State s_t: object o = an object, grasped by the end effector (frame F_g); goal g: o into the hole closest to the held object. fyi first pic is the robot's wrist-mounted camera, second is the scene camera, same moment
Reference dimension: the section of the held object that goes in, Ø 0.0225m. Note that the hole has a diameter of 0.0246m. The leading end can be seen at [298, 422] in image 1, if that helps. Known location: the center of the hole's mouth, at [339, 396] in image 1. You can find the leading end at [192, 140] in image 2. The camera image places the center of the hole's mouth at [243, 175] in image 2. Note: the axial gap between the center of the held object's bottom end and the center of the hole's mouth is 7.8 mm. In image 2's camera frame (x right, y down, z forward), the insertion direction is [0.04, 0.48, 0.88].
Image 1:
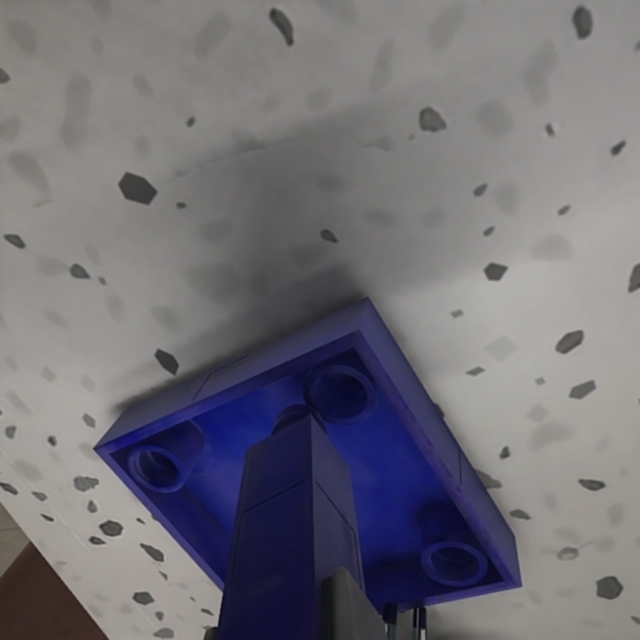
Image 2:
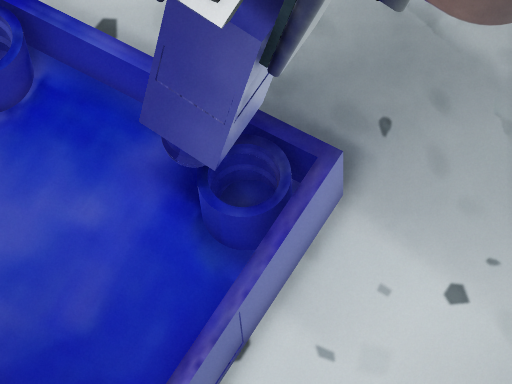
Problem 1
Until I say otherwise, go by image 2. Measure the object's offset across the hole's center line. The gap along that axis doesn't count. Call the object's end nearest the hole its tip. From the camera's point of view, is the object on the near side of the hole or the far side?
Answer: The far side.
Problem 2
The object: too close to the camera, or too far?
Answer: Too far
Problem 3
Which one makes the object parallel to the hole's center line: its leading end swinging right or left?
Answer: right
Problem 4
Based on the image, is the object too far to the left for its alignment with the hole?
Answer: Yes
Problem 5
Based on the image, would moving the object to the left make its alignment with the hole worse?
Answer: Yes
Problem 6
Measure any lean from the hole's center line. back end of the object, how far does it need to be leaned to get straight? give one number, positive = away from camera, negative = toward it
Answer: +10°
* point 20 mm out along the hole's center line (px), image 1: [331, 425]
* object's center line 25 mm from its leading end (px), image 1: [298, 457]
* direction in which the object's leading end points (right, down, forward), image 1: [-0.03, -0.38, 0.93]
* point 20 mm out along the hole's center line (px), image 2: [240, 145]
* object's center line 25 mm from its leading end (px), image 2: [201, 112]
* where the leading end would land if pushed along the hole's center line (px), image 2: [193, 151]
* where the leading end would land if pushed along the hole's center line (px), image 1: [302, 412]
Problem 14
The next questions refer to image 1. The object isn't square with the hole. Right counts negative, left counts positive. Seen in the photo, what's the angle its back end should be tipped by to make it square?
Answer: 11°
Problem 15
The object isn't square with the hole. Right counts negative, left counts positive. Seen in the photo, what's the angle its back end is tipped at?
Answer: -11°
